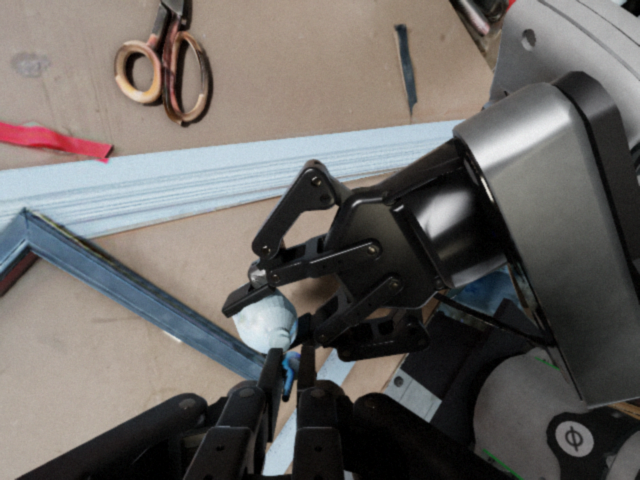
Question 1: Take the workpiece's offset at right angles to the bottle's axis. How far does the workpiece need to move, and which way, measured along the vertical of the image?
2 mm toward the top
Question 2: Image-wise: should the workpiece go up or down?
Up
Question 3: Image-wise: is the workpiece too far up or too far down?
Too far down
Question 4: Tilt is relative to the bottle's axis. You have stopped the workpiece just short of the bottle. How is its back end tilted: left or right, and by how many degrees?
Left, 23.4°
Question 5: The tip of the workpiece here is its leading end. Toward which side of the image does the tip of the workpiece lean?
Right
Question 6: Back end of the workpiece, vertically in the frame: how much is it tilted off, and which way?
5.4°, up
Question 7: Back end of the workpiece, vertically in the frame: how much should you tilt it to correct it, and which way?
5.4°, down
